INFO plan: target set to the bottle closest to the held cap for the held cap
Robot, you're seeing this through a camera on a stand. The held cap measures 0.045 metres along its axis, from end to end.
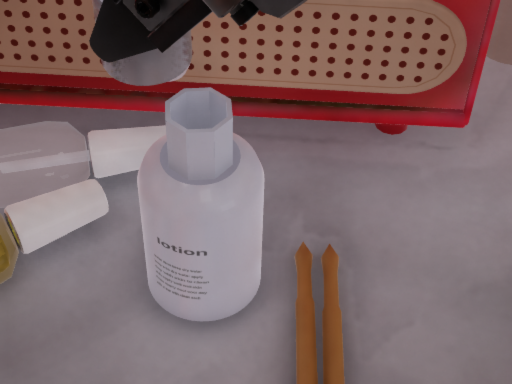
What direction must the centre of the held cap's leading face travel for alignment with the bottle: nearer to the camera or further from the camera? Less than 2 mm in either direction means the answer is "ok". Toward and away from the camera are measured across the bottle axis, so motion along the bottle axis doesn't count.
nearer
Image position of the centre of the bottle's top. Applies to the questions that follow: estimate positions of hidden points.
(198, 109)
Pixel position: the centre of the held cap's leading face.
(147, 58)
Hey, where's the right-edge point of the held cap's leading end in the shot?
(192, 55)
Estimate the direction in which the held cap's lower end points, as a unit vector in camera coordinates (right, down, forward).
[0.00, 0.69, 0.73]
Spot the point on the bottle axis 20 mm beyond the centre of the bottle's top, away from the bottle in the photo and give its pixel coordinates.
(196, 52)
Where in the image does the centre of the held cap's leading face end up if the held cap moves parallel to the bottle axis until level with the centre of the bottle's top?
(150, 95)
